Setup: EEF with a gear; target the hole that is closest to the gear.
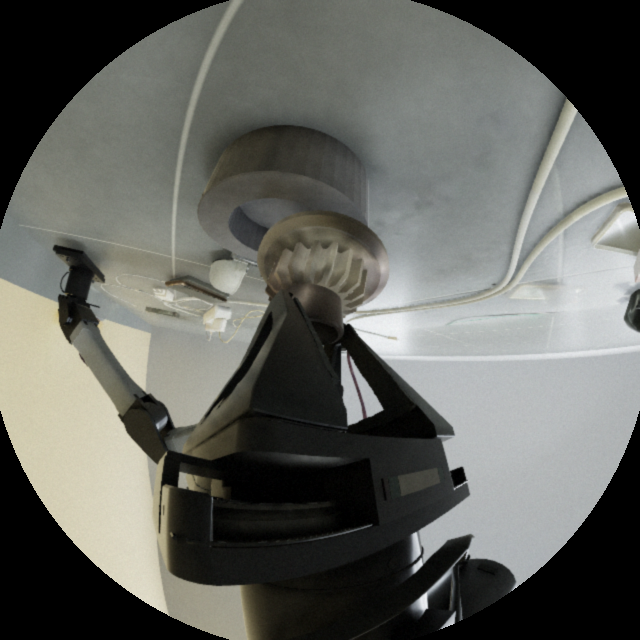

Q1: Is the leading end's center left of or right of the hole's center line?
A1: Right
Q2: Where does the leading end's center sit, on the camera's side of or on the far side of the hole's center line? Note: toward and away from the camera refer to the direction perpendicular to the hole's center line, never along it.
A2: Camera's side
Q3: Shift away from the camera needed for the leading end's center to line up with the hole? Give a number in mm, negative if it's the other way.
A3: +26.0
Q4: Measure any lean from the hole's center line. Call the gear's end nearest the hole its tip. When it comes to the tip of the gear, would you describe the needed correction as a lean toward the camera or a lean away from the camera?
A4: Toward
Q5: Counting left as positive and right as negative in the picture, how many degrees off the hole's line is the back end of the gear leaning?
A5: 5.6°
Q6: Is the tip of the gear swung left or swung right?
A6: It's swung right.
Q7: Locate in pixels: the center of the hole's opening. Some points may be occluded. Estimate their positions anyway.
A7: (280, 233)
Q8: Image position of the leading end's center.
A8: (322, 266)
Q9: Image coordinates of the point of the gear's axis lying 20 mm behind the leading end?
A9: (317, 292)
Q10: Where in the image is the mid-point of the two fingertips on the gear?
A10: (310, 314)
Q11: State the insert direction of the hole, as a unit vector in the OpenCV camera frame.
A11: [0.10, -0.98, 0.18]
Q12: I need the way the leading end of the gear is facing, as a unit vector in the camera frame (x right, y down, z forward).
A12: [0.14, -0.85, 0.50]
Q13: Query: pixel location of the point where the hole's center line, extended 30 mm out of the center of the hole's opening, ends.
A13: (273, 269)
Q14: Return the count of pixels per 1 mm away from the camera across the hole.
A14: 0.7
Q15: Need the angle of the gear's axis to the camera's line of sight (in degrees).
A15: 46.4
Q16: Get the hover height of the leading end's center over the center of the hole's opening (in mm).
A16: 33.5
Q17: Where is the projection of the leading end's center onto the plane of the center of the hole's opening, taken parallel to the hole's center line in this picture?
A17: (327, 221)
